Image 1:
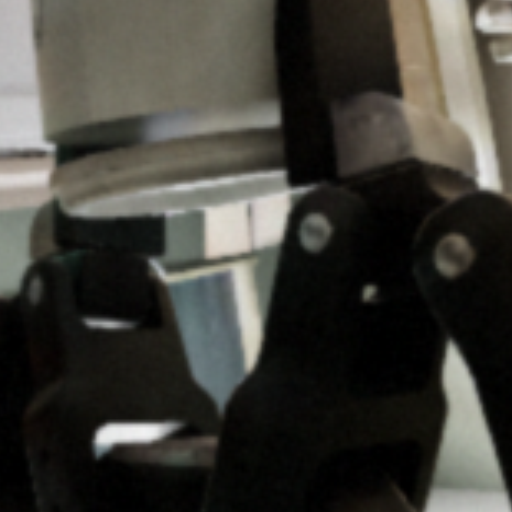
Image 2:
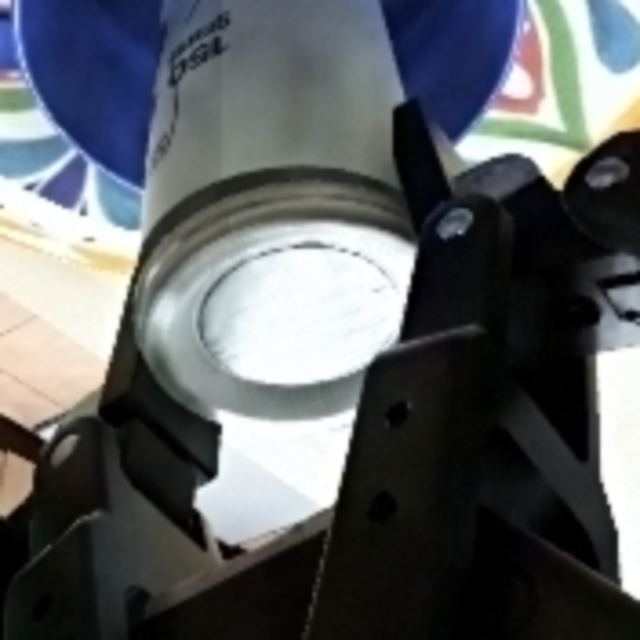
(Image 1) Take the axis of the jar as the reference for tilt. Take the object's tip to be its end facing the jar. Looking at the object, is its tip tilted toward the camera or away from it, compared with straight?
away
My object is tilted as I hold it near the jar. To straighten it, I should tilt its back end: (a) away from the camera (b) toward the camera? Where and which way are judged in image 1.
a
